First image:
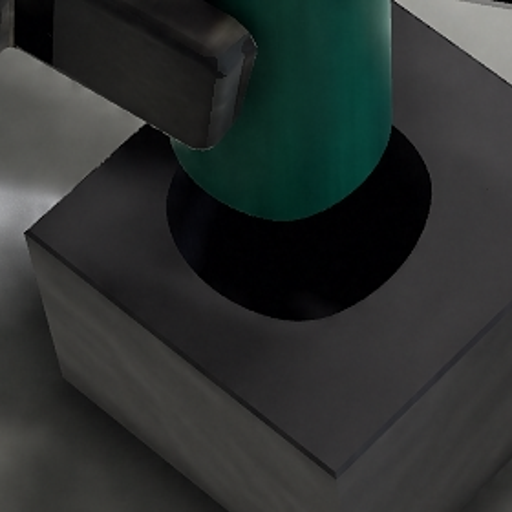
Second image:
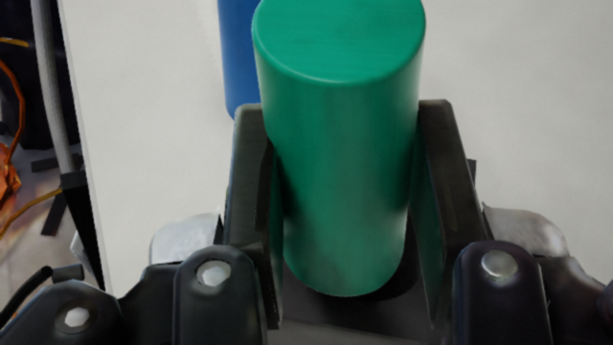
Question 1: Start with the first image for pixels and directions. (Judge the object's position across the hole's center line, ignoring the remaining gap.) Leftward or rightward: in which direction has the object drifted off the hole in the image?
Leftward
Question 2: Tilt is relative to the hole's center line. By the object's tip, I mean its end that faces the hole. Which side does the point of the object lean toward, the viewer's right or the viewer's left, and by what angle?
The viewer's left, 3.2°
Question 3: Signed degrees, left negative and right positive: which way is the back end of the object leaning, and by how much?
+3.2°
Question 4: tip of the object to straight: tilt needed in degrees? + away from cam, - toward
+3.3°
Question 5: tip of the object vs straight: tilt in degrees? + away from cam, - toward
-3.3°
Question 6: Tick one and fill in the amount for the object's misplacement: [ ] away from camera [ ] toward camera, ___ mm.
Away from camera, 7.2 mm
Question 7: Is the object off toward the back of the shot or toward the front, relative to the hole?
Toward the back
